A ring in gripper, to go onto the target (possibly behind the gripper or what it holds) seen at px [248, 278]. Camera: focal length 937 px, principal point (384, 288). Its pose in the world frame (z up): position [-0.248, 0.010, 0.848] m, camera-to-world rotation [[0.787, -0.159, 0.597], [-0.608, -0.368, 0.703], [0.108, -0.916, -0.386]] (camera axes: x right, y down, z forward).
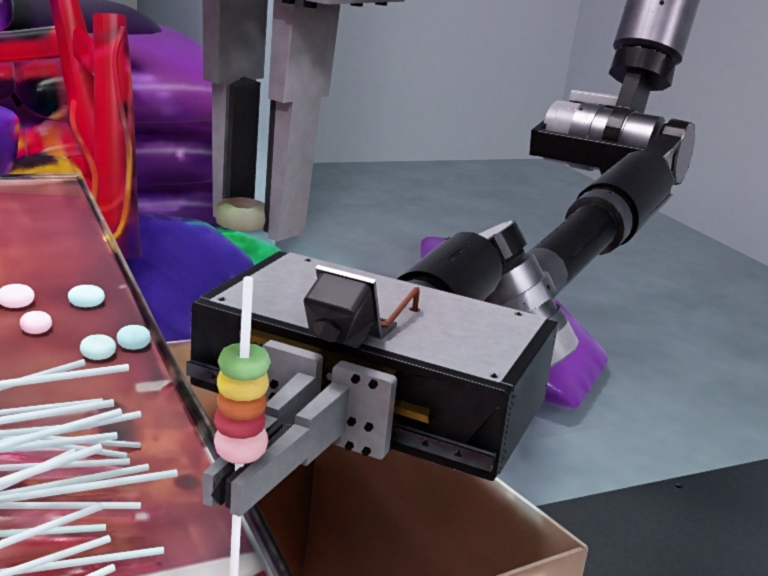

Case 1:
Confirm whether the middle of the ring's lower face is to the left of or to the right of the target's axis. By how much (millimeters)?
Left, 3.1 mm

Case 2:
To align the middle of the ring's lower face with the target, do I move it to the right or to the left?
Right

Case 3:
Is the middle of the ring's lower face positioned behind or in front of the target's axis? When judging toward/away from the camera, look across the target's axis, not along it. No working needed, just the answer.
Behind

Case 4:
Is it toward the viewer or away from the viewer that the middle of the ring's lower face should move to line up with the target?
Toward

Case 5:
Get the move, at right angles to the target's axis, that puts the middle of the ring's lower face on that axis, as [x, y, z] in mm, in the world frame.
[0.9, -4.6, 0.0]

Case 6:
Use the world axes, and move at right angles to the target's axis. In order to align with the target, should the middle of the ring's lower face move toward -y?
Yes

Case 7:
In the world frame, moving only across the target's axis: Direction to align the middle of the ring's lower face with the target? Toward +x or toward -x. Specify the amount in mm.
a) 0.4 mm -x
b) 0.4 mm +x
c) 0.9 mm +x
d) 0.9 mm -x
c

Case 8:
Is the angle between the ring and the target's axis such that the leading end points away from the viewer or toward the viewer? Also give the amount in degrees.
0 degrees

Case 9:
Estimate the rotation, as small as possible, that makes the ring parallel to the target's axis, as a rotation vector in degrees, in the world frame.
[0, 0, 0]

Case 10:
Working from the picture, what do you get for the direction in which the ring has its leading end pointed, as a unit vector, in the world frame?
[-0.01, 0.00, -1.00]
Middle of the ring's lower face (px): (241, 225)
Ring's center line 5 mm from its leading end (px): (242, 210)
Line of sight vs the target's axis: 67 degrees
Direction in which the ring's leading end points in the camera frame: [-0.11, 0.92, 0.38]
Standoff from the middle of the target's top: 17.3 mm
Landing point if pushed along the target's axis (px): (239, 273)
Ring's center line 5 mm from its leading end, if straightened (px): (242, 210)
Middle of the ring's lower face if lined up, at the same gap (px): (251, 229)
